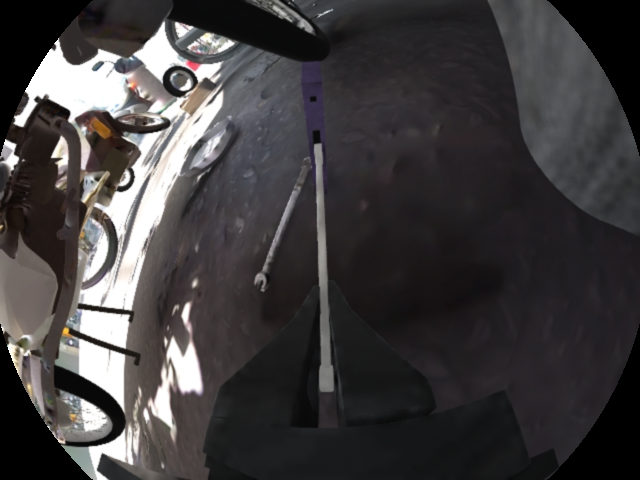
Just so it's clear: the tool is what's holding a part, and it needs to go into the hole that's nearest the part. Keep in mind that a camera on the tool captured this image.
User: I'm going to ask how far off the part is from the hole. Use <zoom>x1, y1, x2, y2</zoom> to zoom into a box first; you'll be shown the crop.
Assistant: <zoom>260, 110, 380, 230</zoom>
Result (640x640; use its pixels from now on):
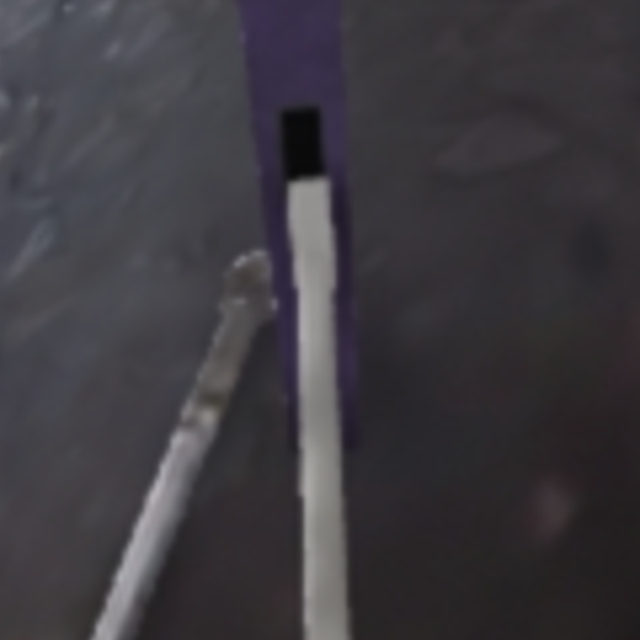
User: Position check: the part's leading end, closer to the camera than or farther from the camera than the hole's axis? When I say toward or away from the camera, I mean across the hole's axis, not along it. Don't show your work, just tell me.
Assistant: farther
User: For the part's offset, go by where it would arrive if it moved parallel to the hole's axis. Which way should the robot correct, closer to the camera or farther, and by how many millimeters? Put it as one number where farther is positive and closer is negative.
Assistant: -4.0 mm
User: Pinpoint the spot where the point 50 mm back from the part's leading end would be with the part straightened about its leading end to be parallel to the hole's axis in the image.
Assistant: [329, 492]
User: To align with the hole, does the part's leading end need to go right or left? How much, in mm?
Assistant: left, 1.0 mm
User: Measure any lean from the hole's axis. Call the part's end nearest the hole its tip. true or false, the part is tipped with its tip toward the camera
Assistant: false
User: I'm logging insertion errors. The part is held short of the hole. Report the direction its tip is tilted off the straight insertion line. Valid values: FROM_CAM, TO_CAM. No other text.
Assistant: FROM_CAM
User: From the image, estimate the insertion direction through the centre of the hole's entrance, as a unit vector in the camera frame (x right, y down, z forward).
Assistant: [-0.04, -0.90, 0.43]
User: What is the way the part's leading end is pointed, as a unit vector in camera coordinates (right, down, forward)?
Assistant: [-0.03, -0.89, 0.46]
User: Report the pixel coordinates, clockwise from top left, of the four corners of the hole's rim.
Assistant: [277, 110], [319, 107], [325, 193], [285, 196]
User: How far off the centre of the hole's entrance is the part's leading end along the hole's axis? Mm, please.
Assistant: 5.9 mm
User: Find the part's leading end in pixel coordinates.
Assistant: [311, 200]
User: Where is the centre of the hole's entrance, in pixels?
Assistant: [301, 153]
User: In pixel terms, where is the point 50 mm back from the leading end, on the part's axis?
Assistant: [322, 483]
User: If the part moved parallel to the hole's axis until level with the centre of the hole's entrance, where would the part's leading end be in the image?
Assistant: [310, 173]
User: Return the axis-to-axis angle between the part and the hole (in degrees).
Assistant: 2°
